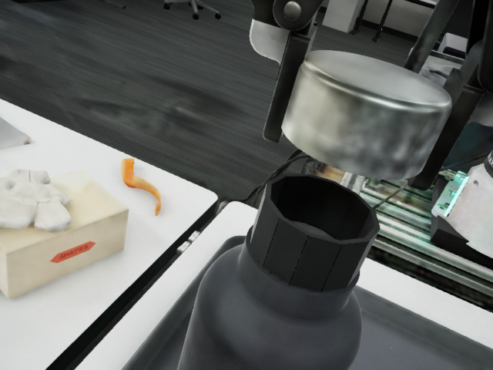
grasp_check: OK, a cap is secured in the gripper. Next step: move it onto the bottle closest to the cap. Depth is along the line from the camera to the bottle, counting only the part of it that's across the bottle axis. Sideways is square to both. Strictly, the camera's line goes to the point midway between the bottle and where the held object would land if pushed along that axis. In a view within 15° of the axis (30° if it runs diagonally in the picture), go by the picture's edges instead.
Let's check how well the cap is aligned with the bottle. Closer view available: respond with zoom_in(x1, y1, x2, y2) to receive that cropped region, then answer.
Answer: zoom_in(170, 0, 450, 280)
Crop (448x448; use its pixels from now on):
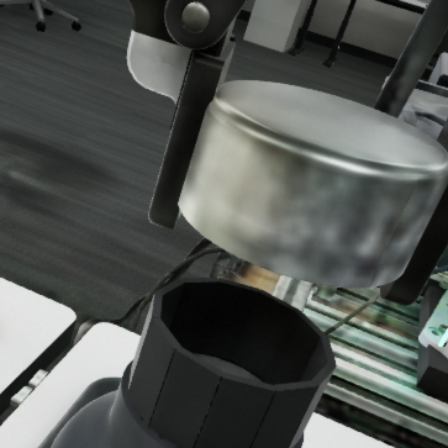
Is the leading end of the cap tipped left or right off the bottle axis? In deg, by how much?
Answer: Right, 1.4 degrees
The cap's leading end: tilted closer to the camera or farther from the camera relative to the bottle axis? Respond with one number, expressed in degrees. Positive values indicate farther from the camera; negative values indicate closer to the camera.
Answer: 0.7
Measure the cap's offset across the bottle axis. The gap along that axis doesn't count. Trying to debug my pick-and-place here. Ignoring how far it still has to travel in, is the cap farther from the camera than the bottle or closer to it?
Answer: Farther
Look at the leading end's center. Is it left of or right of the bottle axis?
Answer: Right
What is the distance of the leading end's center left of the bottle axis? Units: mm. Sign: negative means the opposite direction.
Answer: -1.0
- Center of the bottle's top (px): [243, 327]
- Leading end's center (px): [289, 226]
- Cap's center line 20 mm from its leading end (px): [322, 137]
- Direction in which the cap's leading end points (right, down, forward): [-0.21, 0.83, 0.51]
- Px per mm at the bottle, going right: 4.4
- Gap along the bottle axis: 25.2 mm
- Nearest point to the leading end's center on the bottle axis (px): [282, 231]
